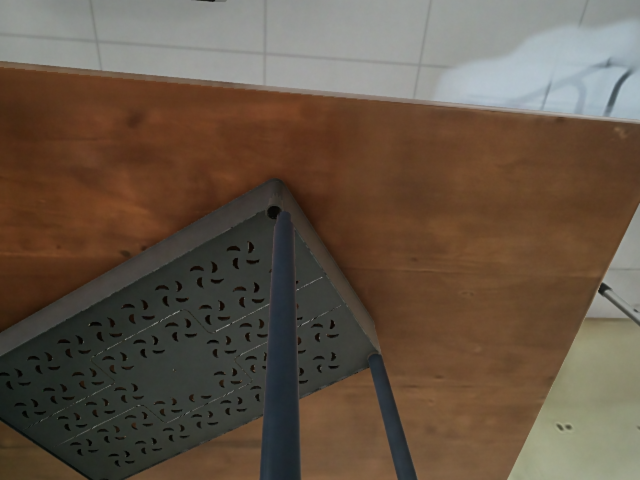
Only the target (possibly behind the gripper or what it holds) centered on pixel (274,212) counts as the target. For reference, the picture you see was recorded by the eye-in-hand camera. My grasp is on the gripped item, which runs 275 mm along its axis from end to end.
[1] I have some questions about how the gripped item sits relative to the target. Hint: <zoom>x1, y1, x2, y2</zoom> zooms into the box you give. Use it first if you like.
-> <zoom>250, 170, 350, 270</zoom>
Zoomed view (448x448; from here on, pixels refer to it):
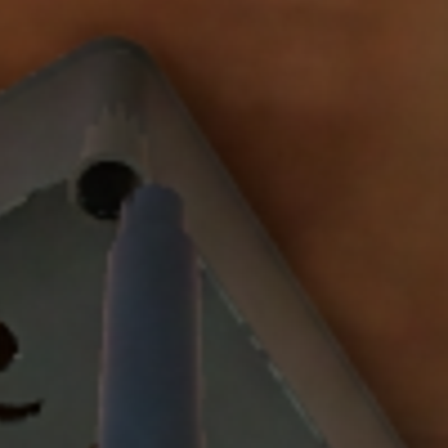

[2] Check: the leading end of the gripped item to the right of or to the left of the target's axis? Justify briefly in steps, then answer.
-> Leading end at (154, 215), target at (109, 191)
Gap along the axis ≈ 19.4 mm
Pushed straight in, it lands at (153, 171)
Its miss has a component of 43.3 px to the right
Scale that way ≈ 5.22 px/mm
Offset = 43.3 / 5.22 = 8.3 mm
So: right

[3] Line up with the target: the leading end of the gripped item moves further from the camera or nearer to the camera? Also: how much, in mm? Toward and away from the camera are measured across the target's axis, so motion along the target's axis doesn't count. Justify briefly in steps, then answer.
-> Leading end at (154, 215), target at (109, 191)
Gap along the axis ≈ 19.4 mm
Pushed straight in, it lands at (153, 171)
Its miss has a component of 20.2 px nearer to the camera
Scale that way ≈ 4.72 px/mm
Offset = 20.2 / 4.72 = 4.3 mm
So: 4.3 mm further

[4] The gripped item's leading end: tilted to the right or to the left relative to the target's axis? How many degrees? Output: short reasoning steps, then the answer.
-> Leading end at (154, 215)
50 mm back along its center line: (152, 357)
If it were straight, that would be at (156, 351)
The difference has a component of 4.7 px to the left
At about 6.25 px/mm, that's 4.7 / 6.25 = 0.8 mm
Its rear end leans asin(0.8 / 50) = 1° that way, so its leading end points to the right
So: 1° right
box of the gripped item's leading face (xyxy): [119, 184, 188, 245]
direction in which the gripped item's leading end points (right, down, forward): [-0.07, -0.50, 0.86]
